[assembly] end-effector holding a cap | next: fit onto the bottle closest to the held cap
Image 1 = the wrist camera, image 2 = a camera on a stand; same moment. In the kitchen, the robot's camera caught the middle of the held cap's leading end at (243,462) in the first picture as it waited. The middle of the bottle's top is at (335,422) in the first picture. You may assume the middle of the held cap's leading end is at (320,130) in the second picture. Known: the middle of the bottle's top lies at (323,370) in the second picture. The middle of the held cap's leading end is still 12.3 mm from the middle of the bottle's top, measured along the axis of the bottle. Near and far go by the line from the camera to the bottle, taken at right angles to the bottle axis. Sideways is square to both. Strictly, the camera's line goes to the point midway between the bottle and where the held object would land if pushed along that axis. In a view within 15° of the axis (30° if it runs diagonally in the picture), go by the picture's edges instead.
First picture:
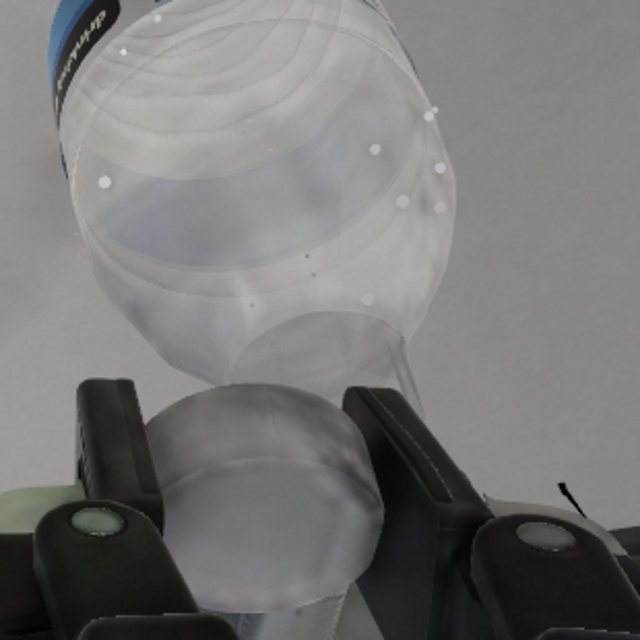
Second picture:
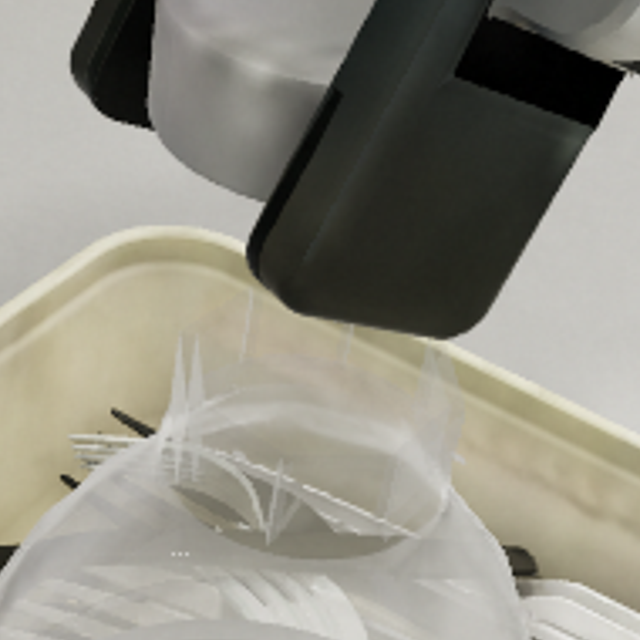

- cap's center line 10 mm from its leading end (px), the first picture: (255,528)
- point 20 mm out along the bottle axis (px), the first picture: (377,546)
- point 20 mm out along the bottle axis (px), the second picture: (362,168)
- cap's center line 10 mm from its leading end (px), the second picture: (336,25)
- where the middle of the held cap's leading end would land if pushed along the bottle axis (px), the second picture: (300,244)
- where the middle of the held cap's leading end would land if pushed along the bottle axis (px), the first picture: (224,389)
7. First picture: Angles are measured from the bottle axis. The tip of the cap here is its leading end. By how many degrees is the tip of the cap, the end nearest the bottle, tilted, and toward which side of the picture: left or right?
3° to the right
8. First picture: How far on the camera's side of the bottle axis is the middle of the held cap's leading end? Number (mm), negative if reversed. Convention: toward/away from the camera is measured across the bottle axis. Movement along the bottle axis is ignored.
11.9
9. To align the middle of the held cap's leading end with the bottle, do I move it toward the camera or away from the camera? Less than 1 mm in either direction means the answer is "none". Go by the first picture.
away
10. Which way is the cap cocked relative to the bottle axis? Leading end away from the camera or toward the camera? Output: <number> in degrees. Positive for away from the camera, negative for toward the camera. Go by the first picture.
2
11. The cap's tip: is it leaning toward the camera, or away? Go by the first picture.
away
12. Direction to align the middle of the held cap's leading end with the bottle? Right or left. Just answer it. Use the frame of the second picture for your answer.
right
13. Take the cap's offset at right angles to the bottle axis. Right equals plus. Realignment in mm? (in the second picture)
3.9 mm
